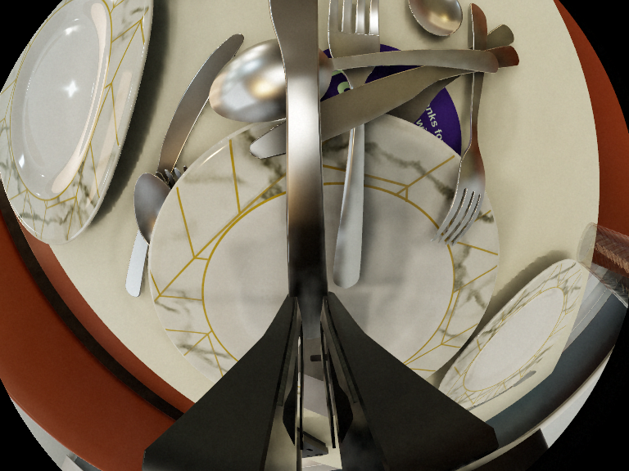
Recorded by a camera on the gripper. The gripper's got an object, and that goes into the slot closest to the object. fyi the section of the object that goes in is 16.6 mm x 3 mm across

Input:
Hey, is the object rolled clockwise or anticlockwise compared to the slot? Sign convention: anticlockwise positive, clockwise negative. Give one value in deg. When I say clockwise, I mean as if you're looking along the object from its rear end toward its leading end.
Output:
-0.4
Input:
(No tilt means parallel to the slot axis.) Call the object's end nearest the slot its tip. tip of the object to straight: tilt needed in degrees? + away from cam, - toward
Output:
-2.6°
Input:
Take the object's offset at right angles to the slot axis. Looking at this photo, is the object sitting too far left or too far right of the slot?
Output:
It's sitting too far left.
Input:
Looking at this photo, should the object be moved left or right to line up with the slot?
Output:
It should be moved right.
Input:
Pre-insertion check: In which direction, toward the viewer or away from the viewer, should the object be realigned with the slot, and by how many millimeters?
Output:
Away from the viewer, 4 mm
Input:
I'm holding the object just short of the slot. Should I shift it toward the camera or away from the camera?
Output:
I should shift it away from the camera.
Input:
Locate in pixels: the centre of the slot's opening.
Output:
[327, 357]
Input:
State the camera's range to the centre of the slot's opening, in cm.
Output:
13.1 cm
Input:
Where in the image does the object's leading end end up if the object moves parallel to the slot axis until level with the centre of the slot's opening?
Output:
[312, 362]
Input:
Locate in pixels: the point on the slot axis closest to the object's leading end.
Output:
[327, 330]
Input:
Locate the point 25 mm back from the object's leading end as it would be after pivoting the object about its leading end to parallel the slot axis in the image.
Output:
[308, 294]
